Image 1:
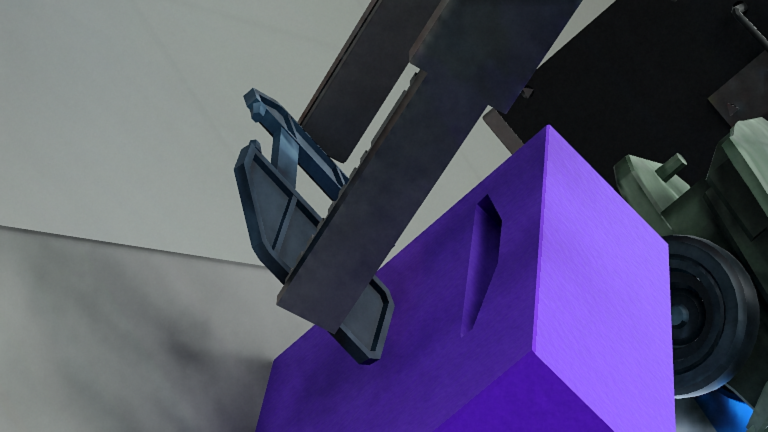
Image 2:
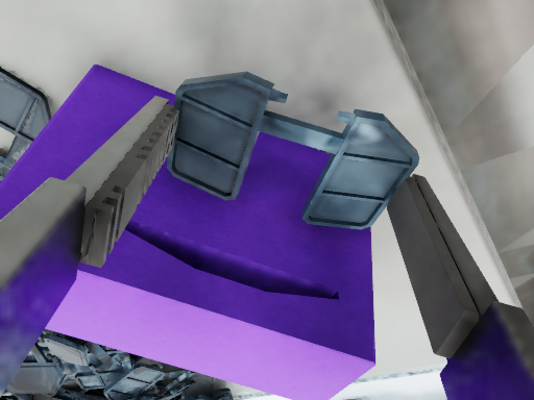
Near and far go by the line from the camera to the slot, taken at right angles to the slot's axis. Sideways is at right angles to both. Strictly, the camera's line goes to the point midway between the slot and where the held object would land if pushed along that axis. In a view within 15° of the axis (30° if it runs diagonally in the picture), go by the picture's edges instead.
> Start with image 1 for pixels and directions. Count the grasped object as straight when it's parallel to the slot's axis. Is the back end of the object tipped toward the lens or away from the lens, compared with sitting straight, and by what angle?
Toward the lens, 7°

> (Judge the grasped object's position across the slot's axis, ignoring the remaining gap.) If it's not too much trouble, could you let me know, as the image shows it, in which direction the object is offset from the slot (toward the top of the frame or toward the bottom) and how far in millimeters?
Toward the bottom of the frame, 18.0 mm

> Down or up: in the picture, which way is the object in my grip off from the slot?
down

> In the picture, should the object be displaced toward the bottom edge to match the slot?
No

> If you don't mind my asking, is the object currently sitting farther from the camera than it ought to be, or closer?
farther

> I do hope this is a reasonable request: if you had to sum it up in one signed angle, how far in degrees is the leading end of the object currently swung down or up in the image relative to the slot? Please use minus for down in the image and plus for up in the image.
-3°
